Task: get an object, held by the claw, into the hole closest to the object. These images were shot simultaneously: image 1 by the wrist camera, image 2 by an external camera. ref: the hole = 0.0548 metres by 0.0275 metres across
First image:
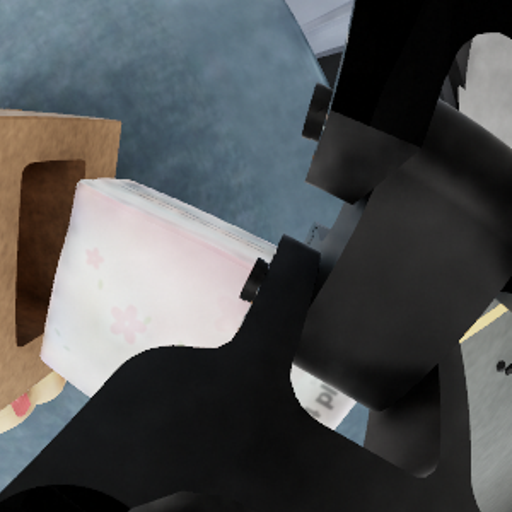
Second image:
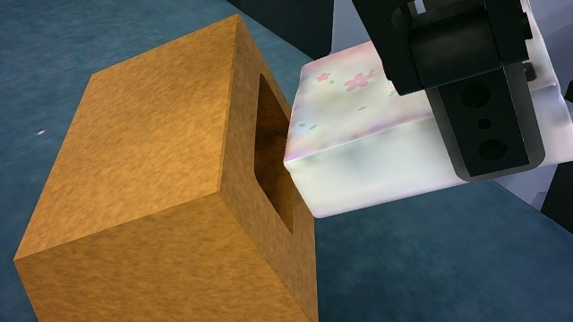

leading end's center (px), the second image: (305, 136)
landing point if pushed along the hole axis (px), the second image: (274, 147)

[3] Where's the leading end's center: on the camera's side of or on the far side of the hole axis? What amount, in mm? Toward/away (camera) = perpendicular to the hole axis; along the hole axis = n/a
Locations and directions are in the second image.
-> 0.3 mm to the camera's side
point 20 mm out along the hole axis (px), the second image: (333, 127)
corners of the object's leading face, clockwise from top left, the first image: (73, 177), (127, 175), (82, 327), (33, 356)
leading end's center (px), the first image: (78, 268)
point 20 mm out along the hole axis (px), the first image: (109, 279)

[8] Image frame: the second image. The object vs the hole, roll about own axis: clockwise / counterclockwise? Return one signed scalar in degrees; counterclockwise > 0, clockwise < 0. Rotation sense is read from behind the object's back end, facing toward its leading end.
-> -3

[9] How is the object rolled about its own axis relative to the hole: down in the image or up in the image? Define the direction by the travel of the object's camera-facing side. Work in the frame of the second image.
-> up

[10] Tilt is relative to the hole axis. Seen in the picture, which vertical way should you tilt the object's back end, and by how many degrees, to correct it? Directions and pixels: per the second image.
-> Up, 3°

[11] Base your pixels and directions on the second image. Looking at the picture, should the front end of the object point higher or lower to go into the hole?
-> lower
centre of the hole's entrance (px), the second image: (275, 147)
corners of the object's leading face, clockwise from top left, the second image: (299, 63), (327, 116), (311, 221), (276, 163)

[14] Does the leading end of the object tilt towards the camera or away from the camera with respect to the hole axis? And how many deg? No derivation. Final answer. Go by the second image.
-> 7° away

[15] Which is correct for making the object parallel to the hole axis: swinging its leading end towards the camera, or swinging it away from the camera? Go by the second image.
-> towards
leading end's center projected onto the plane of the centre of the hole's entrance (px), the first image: (49, 256)
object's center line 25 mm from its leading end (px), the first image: (157, 313)
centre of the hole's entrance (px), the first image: (49, 255)
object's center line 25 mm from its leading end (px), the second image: (380, 114)

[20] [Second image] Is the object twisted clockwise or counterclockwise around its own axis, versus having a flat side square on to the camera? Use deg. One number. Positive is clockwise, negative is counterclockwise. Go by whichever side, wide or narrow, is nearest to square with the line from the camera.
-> -34

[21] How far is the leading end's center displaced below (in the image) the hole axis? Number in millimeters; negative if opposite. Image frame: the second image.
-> -0.1

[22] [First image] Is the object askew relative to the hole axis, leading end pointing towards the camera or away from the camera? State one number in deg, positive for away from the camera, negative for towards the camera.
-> -2

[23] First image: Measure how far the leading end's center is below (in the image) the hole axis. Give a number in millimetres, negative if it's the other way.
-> +0.3
